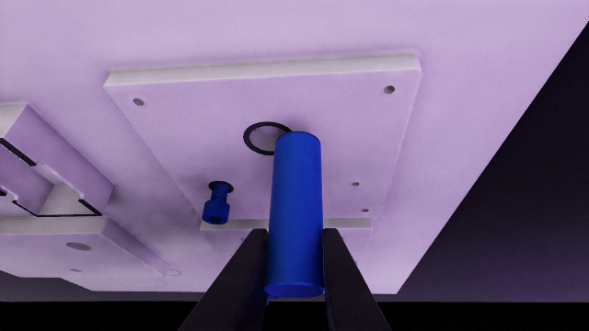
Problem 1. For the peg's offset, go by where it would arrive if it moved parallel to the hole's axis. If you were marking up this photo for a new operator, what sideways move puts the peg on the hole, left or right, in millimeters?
Left, 10.8 mm
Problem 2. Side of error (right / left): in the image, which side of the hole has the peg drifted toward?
Right
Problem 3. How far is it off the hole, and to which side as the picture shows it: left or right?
10.8 mm to the right
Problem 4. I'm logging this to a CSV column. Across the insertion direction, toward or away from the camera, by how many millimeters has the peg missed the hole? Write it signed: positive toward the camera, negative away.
16.4
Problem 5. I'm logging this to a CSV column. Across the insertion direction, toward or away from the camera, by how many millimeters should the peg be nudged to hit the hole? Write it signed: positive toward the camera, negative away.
-16.4
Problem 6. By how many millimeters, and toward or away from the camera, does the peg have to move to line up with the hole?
16.4 mm away from the camera.
